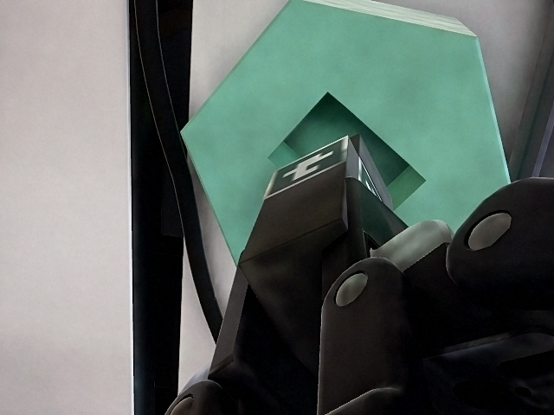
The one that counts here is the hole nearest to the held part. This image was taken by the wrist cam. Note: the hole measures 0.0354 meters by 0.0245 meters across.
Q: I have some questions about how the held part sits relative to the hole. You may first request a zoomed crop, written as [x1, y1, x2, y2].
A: [160, 40, 430, 310]
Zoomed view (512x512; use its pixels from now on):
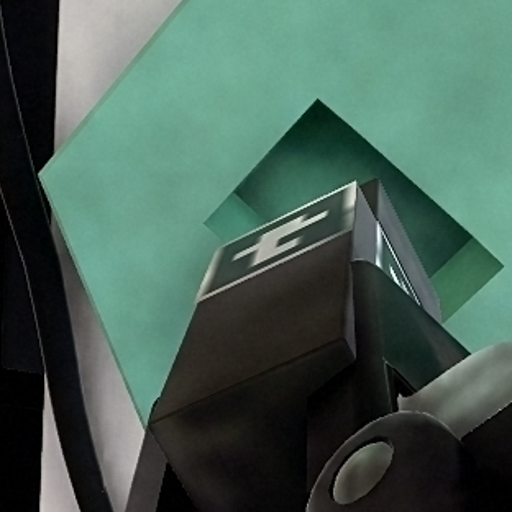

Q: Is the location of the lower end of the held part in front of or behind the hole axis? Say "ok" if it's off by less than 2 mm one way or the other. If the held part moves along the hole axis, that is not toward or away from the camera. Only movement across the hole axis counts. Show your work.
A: Leading end at (345, 268), hole at (352, 244)
Gap along the axis ≈ 2.9 mm
Pushed straight in, it lands at (345, 261)
Its miss has a component of 17.0 px away from the viewer
Scale that way ≈ 6.65 px/mm
Offset = 17.0 / 6.65 = 2.6 mm
Final answer: Behind

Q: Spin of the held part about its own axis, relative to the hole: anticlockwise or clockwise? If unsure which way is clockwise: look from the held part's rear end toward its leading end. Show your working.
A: Across its leading end, its midline runs from (283, 296) to (409, 239)
Matched to the hole, that would run from (298, 315) to (394, 219)
So it's rolled about 21° clockwise
Final answer: Clockwise

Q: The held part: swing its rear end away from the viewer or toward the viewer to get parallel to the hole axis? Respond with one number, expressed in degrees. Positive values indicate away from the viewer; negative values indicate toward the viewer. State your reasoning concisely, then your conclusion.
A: Leading end at (345, 268)
30 mm back along its center line: (337, 354)
If it were straight, that would be at (337, 360)
The difference has a component of 6.1 px toward the viewer
At about 7.79 px/mm, that's 6.1 / 7.79 = 0.8 mm
Its rear end leans asin(0.8 / 30) = 2° that way, so its leading end points away from the viewer
Final answer: 2

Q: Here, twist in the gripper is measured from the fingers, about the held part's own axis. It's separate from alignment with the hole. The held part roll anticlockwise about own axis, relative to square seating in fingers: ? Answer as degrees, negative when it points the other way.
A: -14
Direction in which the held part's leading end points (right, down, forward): [0.13, -0.37, 0.92]
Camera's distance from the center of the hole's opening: 16.6 cm
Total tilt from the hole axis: 2 degrees
